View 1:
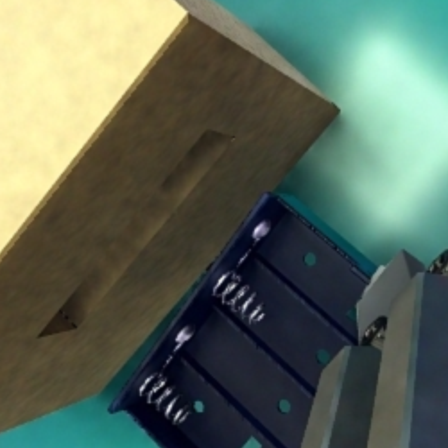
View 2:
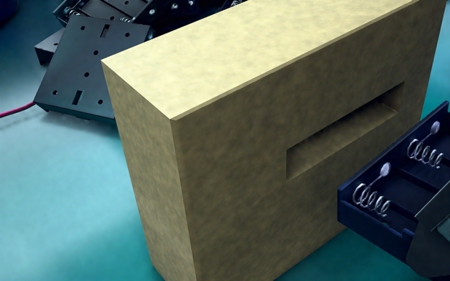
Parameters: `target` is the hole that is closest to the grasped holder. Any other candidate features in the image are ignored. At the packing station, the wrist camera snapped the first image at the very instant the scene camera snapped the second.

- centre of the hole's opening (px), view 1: [136, 236]
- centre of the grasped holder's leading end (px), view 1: [197, 300]
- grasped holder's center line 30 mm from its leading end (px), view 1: [293, 389]
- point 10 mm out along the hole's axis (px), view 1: [165, 266]
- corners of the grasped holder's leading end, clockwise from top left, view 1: [262, 188], [290, 192], [142, 394], [103, 408]
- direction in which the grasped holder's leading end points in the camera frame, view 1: [-0.74, -0.63, 0.25]
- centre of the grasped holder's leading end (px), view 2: [392, 156]
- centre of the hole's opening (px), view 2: [347, 129]
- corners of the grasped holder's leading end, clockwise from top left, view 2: [334, 187], [444, 98], [439, 131], [335, 220]
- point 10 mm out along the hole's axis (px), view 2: [368, 142]
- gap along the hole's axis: 21 mm
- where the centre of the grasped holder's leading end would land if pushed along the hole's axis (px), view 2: [347, 128]
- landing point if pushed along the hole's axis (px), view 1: [135, 237]
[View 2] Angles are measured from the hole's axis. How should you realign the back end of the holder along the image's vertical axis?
Tilt it down
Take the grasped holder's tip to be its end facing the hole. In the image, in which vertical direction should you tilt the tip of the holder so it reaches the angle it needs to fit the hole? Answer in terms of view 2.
Up
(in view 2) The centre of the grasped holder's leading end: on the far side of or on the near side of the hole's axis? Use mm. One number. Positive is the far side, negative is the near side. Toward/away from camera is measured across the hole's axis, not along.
0
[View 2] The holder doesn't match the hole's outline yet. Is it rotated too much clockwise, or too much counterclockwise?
It's rotated too much counterclockwise.
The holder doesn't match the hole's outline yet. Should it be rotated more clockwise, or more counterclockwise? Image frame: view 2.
It should be rotated more clockwise.
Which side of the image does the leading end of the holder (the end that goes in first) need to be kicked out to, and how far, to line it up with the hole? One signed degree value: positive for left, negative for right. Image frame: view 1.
-2°
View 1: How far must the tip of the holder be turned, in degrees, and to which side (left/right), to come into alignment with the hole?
2 degrees, right
